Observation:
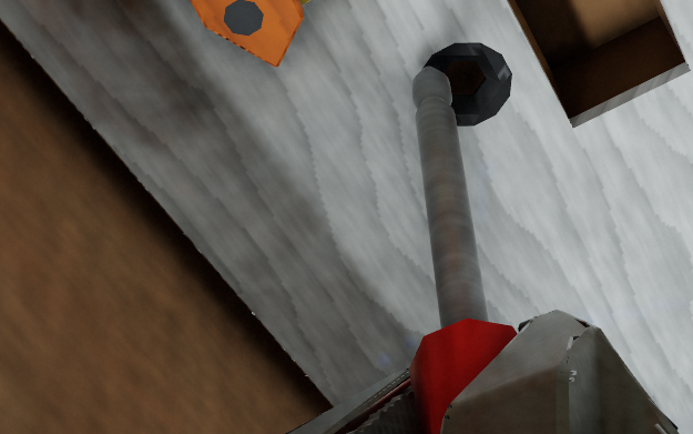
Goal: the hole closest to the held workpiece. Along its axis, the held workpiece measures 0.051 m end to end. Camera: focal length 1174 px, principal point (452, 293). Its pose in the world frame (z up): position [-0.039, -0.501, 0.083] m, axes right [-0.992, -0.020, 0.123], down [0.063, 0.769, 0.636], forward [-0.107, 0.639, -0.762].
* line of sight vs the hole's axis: 31°
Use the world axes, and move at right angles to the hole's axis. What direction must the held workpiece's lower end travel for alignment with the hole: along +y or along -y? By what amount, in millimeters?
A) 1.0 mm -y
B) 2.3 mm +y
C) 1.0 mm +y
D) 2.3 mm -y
B
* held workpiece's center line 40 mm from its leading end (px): (469, 355)
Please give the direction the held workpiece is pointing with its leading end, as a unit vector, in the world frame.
[-0.02, -0.08, -1.00]
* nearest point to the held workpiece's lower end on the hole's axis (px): (465, 89)
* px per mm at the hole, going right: 9.5
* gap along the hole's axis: 0.8 mm
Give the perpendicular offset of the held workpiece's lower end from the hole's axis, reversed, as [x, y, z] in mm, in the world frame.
[-4.0, 2.3, 0.0]
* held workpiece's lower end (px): (428, 71)
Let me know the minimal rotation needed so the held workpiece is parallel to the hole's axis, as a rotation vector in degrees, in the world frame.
[5, -1, 0]
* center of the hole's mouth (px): (464, 85)
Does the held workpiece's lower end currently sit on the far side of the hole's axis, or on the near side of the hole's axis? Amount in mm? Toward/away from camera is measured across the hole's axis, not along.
near side, 3.1 mm
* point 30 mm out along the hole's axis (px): (510, 259)
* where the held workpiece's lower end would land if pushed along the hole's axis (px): (427, 68)
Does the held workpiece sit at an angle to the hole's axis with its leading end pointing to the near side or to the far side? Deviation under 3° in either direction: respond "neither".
near side
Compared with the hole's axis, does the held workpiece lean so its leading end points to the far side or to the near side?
near side
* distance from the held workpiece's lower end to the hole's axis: 4.6 mm
